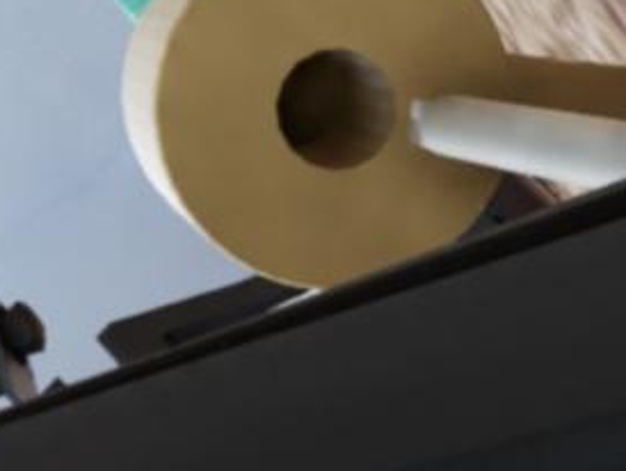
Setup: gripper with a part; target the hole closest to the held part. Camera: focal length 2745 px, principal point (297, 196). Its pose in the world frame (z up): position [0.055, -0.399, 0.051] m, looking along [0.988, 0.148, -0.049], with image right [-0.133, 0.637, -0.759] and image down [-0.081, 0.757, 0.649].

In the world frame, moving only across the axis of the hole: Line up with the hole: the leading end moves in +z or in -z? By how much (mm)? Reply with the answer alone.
+z, 5 mm

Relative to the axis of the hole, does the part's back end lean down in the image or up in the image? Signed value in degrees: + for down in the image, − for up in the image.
-0.1

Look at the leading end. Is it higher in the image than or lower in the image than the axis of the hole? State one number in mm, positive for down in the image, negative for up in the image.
+1

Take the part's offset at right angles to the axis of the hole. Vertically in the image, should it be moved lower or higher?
Higher

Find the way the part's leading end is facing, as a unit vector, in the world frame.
[0.99, -0.07, 0.08]

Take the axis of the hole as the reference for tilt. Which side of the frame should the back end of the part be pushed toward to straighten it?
Left

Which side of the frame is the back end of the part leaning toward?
Right

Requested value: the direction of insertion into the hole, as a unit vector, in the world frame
[1.00, 0.00, 0.00]

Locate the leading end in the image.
(416, 119)

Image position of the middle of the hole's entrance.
(336, 109)

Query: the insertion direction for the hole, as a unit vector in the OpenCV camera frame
[-0.13, -0.08, 0.99]

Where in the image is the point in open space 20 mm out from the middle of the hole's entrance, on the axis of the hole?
(374, 122)

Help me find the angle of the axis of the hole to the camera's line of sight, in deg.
8.9°

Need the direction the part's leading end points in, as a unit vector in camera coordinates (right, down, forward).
[-0.24, -0.08, 0.97]

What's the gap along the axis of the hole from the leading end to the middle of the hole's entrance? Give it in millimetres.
Hard to tell from nearly end-on: about 0 to 15 mm. A look from the side would help.

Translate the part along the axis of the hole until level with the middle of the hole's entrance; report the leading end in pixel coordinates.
(412, 117)
